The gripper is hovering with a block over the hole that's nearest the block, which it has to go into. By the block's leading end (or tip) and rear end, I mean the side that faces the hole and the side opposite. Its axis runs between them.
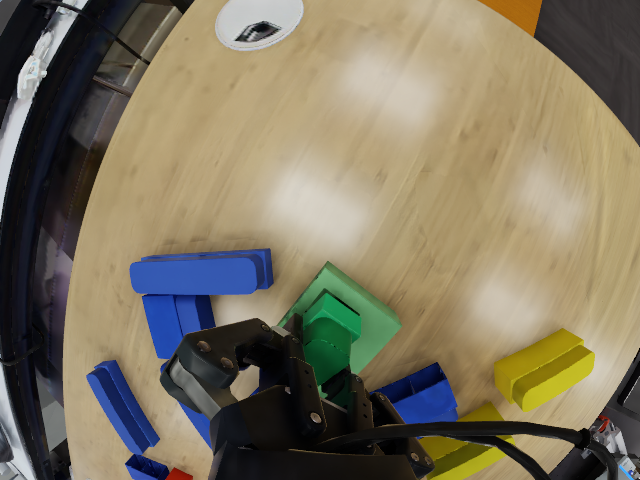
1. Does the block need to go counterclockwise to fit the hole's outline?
Yes
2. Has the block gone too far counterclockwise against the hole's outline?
No
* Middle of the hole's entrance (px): [315, 333]
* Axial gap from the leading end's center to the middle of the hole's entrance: 11.7 mm
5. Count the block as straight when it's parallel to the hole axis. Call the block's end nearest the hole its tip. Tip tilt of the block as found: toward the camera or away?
As found, the tip is tilted 17.7° toward the camera.
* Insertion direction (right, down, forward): [0.09, -0.08, 0.99]
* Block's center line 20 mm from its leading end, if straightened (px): [313, 343]
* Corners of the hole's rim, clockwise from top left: [324, 287], [360, 314], [307, 372], [274, 348]
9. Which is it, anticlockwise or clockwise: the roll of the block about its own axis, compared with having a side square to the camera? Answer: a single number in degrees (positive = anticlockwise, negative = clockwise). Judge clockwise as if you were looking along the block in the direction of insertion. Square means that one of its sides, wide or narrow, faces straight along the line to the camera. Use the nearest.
-26.6
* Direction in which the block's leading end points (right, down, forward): [0.15, -0.38, 0.92]
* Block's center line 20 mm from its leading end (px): [311, 350]
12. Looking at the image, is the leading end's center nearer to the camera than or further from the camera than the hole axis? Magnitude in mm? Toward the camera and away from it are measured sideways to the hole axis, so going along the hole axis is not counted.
6.5 mm nearer
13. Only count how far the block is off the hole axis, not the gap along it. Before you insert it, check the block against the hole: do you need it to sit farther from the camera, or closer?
Farther
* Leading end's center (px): [316, 331]
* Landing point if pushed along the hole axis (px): [317, 325]
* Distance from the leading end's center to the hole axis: 6.5 mm
